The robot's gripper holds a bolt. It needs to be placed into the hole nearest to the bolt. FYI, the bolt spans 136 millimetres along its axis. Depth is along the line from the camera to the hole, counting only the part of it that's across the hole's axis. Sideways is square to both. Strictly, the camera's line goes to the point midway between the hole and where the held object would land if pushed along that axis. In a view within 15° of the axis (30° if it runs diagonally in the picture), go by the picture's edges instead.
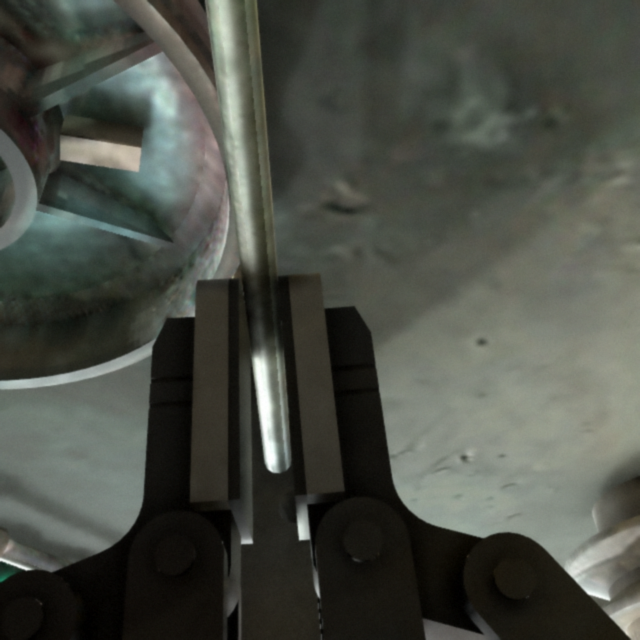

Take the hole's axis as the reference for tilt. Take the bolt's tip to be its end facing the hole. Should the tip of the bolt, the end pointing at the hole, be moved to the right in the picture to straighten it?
Yes
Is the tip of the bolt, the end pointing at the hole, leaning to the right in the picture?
No
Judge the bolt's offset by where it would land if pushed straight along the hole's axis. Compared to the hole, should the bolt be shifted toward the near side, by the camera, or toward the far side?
Toward the near side, 2 mm.
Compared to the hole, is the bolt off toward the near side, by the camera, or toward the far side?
Toward the far side, 2 mm.
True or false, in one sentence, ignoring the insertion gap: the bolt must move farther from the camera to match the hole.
False, it must not move farther from the camera.
